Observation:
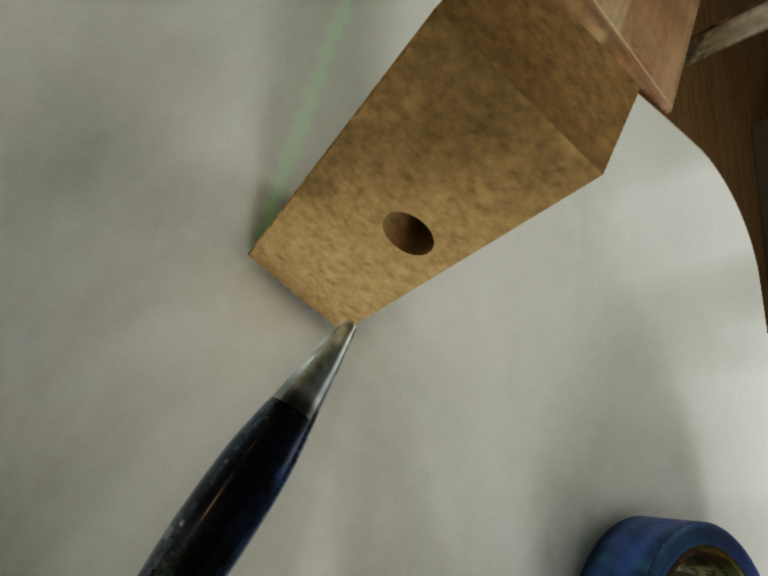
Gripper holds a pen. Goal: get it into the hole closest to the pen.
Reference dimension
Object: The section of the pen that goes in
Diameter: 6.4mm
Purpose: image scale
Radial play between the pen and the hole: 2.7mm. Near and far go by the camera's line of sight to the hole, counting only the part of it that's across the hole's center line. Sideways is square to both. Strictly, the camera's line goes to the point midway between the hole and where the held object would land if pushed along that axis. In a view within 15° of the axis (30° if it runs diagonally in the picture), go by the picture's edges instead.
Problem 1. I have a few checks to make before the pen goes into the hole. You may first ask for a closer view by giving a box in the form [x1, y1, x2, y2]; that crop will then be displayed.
[130, 80, 560, 510]
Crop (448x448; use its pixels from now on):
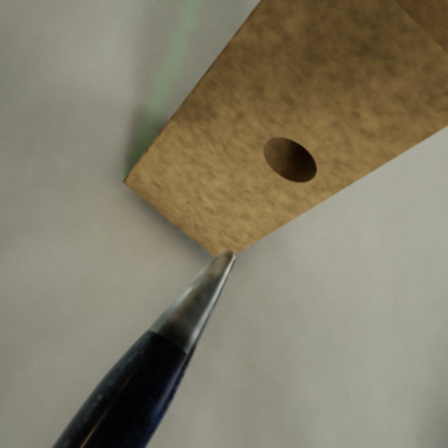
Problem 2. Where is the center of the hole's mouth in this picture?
(289, 160)
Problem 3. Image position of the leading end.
(229, 252)
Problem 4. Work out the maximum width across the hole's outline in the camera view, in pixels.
59 px
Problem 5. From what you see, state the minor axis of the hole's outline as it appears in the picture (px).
37 px
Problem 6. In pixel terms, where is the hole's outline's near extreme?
(300, 144)
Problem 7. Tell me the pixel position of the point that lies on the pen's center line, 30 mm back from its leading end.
(126, 408)
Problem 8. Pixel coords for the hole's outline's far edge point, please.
(279, 175)
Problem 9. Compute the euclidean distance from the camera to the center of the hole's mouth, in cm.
11.9 cm
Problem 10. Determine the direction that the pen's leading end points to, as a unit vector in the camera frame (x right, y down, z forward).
[0.49, -0.75, 0.44]
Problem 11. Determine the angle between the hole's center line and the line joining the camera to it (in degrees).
52 deg
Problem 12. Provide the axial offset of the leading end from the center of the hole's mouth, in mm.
26 mm
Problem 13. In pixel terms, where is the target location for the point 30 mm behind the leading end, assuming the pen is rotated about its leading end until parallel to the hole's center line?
(127, 405)
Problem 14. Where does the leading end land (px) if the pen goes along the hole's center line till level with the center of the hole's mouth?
(295, 155)
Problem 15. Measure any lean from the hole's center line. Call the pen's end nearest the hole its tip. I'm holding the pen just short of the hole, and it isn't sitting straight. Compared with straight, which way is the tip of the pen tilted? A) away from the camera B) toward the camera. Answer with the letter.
B
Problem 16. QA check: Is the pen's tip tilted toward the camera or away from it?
The tip is tilted 6° toward the camera.
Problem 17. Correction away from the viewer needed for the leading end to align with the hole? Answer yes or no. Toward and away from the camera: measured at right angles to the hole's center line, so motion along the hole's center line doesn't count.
yes
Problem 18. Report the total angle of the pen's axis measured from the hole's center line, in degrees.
6 deg
